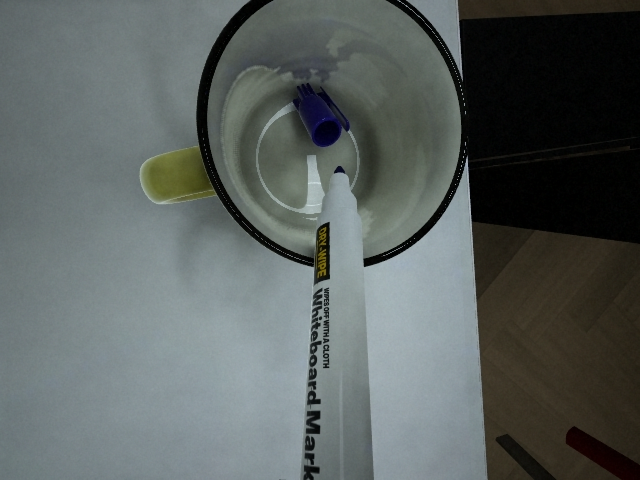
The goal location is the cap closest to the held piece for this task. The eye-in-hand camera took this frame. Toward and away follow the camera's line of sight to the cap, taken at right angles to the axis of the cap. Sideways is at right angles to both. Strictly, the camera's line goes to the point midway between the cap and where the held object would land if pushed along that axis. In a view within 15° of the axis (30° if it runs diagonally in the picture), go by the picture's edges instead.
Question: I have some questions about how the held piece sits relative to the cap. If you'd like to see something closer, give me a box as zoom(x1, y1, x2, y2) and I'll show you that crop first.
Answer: zoom(250, 60, 410, 220)
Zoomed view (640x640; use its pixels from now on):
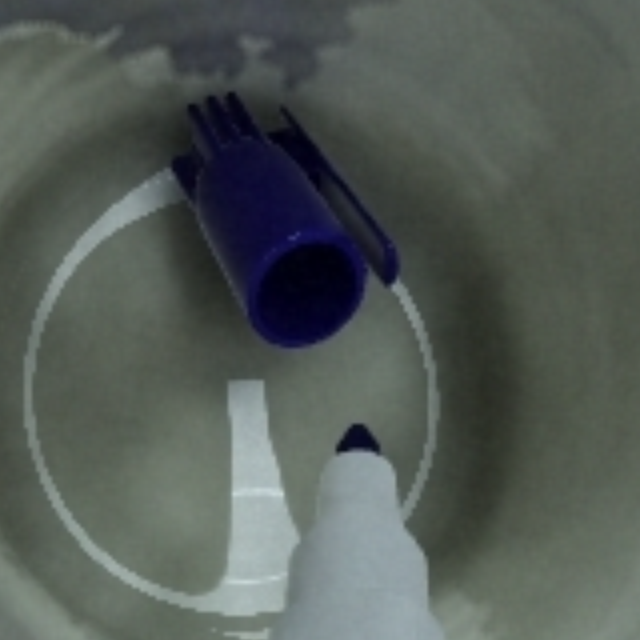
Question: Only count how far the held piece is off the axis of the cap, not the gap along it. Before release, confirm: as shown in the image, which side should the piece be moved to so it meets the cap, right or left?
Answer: Right
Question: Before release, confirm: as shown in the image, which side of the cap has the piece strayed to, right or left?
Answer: Left
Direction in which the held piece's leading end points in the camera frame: [0.05, -0.81, 0.59]
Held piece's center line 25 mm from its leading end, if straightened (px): [461, 604]
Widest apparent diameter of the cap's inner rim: 110 px
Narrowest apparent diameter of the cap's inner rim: 87 px
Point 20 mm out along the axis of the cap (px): [366, 388]
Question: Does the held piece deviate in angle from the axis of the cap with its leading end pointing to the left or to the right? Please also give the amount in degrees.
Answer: Right, 19 degrees
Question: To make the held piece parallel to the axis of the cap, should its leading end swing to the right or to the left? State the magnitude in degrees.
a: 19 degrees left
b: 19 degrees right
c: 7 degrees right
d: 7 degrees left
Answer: a
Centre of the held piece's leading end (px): [358, 428]
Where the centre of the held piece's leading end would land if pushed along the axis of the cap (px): [251, 247]
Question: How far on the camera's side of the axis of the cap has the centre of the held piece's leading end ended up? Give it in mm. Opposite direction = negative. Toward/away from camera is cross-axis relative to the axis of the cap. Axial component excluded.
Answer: 10
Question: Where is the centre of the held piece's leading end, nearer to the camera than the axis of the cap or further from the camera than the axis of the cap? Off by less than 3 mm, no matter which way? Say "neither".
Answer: Nearer
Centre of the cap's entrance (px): [307, 292]
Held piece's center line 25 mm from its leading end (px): [356, 617]
